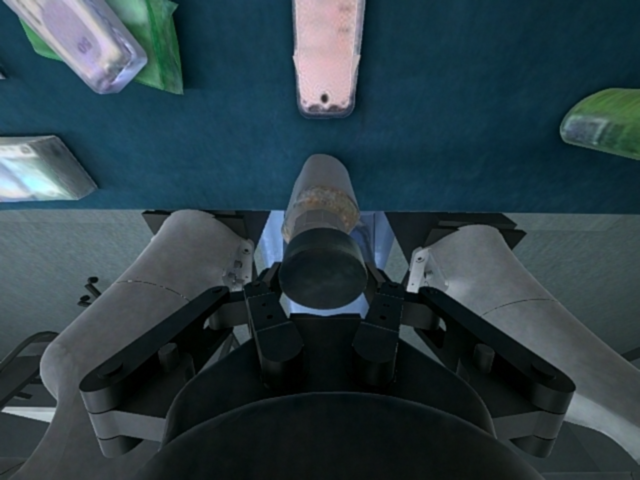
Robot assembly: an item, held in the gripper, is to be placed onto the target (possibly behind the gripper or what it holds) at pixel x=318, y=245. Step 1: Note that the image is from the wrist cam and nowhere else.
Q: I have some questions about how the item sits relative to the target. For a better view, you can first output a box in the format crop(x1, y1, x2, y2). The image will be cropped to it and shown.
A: crop(250, 170, 410, 330)
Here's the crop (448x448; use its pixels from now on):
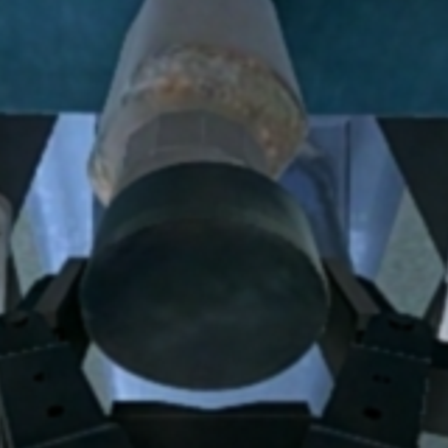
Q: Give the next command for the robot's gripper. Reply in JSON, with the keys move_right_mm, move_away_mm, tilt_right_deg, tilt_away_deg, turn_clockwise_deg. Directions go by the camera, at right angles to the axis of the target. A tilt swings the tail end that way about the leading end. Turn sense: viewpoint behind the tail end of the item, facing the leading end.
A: {"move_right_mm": -4.0, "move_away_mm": 10.2, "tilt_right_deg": 0, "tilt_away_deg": 4, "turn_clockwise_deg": 0}
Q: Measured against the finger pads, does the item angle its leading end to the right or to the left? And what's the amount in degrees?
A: 0°
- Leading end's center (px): (204, 252)
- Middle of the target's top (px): (191, 211)
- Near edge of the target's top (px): (192, 142)
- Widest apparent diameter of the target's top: 161 px
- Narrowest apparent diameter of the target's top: 123 px
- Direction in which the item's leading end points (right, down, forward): [0.01, -0.57, 0.82]
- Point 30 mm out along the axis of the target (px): (189, 277)
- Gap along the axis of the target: 30 mm
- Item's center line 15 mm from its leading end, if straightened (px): (204, 293)
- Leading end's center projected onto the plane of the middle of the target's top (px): (204, 187)
